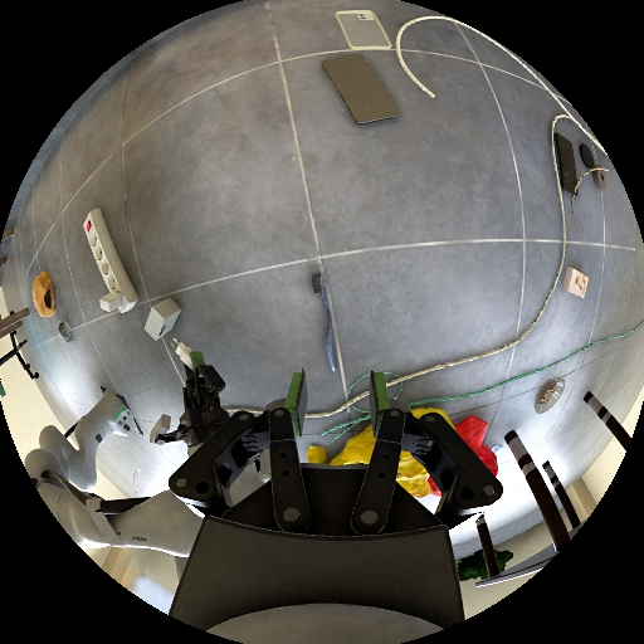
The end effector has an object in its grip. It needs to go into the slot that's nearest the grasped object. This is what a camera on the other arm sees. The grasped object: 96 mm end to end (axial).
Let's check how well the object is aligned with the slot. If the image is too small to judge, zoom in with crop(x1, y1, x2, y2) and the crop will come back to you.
crop(110, 280, 240, 410)
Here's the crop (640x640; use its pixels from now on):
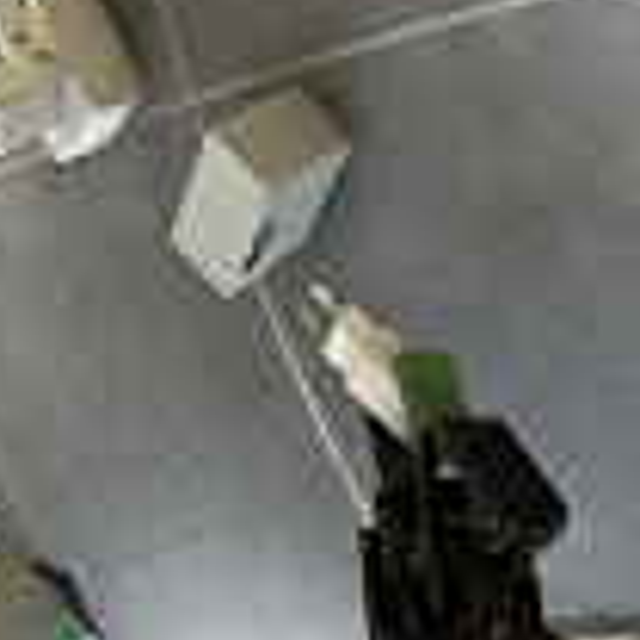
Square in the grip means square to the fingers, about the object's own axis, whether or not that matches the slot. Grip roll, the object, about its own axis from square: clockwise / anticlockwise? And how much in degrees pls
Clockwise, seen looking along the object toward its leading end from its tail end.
Unclear from this view: probably between 13° clockwise and 26° anticlockwise. I'd look again from closer, or from another side.
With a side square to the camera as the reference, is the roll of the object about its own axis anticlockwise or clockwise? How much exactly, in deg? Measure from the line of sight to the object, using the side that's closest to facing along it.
Hard to tell from this view: probably between 63° clockwise and 24° clockwise. A closer look or another angle would help.
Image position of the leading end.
(308, 299)
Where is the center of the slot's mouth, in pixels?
(258, 248)
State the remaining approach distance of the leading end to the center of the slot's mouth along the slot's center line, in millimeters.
Can't tell exactly from this far: roughly 0 to 41 mm. A closer look would settle it.
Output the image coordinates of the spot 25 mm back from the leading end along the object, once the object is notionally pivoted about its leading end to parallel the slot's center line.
(351, 340)
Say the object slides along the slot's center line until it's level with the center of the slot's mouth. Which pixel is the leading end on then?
(255, 246)
